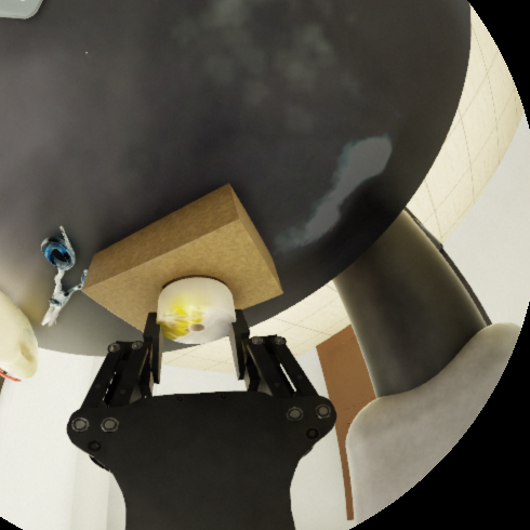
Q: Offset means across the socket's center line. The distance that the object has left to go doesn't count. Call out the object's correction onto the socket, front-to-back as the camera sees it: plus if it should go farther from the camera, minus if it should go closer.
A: +3 mm
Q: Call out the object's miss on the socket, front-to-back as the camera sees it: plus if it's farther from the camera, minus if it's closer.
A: -3 mm
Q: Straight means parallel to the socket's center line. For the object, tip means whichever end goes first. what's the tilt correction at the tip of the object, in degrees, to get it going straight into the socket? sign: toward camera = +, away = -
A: +2°
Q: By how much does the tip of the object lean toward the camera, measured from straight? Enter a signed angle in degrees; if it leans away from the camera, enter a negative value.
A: -2°
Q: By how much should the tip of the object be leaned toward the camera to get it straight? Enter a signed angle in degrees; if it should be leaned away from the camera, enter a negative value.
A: 2°
